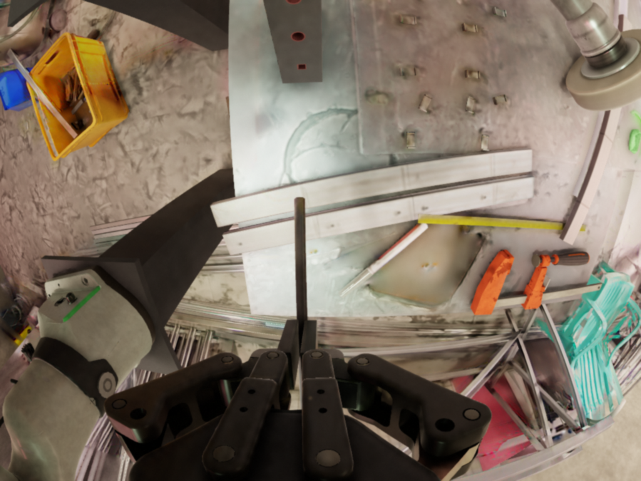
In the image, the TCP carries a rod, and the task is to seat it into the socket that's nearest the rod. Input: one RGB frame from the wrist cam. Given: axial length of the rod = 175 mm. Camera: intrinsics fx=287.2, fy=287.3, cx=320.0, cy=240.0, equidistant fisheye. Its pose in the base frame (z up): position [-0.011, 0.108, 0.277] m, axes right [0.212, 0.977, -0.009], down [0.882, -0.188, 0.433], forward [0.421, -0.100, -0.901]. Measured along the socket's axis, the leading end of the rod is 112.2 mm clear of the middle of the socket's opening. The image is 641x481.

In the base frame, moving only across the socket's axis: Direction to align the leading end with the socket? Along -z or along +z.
+z
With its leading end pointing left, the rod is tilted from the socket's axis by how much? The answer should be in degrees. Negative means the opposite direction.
+1
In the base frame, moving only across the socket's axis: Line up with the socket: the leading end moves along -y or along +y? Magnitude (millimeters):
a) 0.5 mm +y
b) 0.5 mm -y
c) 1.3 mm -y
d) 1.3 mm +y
c
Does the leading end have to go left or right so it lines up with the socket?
left
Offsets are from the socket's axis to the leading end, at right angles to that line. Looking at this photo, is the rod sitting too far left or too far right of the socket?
It's sitting too far right.
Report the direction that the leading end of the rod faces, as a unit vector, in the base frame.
[-0.87, 0.16, -0.47]
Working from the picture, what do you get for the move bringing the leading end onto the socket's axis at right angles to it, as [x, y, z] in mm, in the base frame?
[-4.2, -1.3, 6.8]
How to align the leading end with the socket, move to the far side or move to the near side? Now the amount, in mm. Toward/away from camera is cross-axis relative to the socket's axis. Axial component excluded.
7.6 mm to the near side
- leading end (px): (299, 197)
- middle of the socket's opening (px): (298, 36)
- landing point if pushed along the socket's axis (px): (302, 43)
